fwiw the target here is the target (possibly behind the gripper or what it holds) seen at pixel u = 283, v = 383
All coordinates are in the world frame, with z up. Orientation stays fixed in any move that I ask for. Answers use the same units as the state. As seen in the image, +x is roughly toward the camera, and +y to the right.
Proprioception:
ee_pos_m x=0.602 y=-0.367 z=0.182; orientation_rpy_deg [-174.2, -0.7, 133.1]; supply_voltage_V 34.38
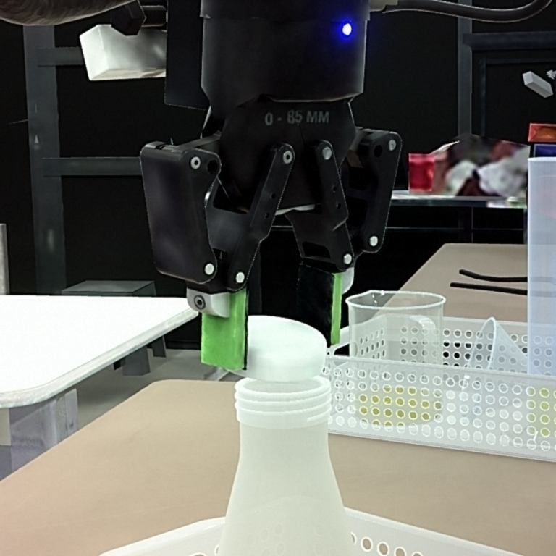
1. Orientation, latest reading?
[-174.2, -0.7, 133.1]
